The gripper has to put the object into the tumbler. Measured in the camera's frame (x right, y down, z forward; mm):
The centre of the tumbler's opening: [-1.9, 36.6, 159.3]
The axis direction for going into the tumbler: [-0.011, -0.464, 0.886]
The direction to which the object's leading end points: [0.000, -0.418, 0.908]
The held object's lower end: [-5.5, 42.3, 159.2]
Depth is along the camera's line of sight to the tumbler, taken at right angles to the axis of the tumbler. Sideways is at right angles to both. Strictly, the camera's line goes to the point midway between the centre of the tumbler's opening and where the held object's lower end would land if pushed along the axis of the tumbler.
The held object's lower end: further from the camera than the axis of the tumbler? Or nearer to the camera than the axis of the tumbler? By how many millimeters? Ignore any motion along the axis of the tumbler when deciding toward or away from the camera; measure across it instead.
further, 5.1 mm
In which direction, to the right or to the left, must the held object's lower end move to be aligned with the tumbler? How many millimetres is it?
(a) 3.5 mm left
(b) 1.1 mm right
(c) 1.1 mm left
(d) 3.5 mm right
d
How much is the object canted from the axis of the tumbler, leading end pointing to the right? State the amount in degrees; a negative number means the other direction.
1
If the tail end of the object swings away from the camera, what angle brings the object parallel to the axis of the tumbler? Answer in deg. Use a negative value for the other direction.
3
